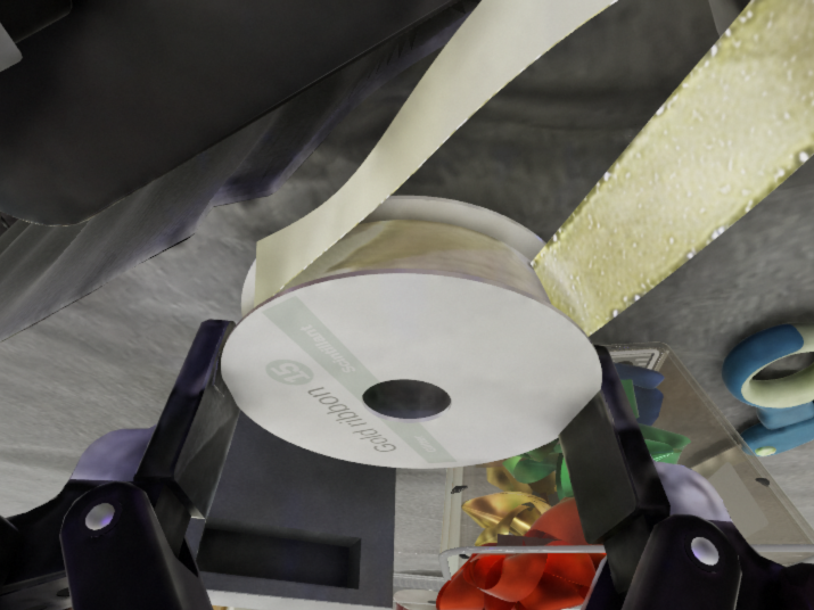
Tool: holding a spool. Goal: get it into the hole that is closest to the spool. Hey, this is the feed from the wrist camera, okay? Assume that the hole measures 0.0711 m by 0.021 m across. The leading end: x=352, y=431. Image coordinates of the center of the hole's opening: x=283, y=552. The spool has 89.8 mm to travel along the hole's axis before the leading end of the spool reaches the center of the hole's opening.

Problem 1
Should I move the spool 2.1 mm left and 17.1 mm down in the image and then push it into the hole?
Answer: Yes. It's already straight, so go ahead.

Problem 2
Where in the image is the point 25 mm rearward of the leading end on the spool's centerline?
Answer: x=381, y=395

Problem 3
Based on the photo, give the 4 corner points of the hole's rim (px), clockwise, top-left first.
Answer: x=206, y=516, x=362, y=538, x=358, y=589, x=190, y=570

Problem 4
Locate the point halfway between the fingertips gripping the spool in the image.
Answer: x=405, y=326

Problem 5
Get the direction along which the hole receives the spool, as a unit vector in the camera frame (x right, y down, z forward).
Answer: [-0.36, 0.60, 0.72]

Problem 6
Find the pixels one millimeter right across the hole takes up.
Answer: 2.3

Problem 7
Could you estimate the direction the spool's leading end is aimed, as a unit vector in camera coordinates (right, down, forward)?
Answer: [-0.38, 0.57, 0.73]

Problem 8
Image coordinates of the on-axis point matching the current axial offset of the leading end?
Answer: x=342, y=484
